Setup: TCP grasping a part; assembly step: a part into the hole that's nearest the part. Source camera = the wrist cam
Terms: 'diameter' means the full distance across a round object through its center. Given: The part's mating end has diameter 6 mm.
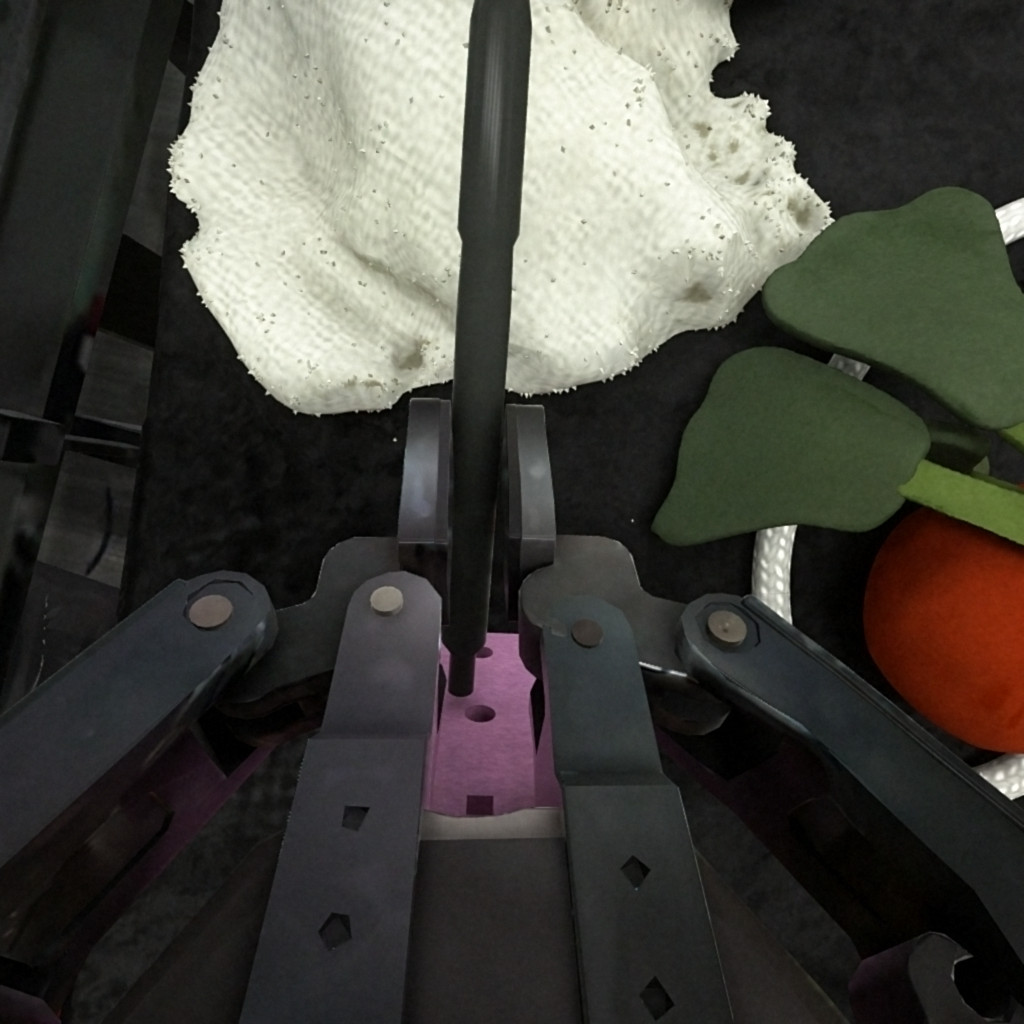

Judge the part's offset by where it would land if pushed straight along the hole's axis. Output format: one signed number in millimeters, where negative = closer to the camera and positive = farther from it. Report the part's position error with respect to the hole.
3.1
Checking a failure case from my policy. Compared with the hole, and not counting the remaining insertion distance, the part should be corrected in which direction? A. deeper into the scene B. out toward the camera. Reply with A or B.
B
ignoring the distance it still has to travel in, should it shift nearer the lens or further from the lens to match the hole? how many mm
nearer the lens, 3.1 mm
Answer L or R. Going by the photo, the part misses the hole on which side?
L
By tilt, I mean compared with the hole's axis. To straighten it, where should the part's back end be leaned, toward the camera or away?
It should be leaned away from the camera.
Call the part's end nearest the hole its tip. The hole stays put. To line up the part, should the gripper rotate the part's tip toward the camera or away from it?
Rotate the tip 5° toward the camera.
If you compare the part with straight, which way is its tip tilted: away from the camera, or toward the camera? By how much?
Away from the camera, 5 degrees
